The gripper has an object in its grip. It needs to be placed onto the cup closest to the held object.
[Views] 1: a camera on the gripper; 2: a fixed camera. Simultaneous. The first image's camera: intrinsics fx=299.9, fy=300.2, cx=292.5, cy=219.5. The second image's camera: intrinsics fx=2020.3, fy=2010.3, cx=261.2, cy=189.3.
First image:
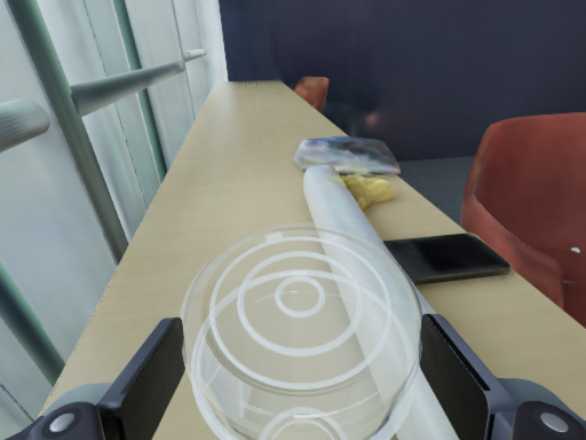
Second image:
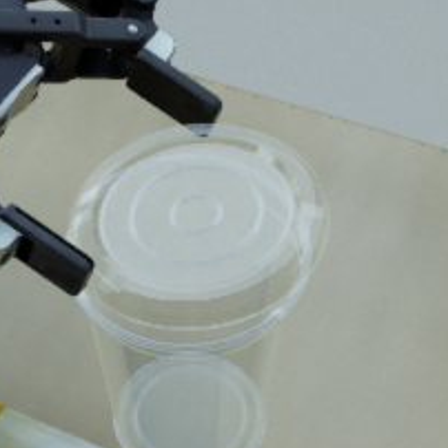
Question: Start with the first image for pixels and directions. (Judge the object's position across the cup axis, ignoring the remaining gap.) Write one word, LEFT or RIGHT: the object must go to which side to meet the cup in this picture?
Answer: RIGHT

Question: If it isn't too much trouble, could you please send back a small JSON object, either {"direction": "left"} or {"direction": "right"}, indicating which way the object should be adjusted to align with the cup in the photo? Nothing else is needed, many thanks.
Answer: {"direction": "right"}

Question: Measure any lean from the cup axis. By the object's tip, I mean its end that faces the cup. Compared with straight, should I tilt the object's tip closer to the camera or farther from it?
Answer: Closer to the camera.

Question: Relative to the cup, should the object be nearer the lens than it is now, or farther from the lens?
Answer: Nearer
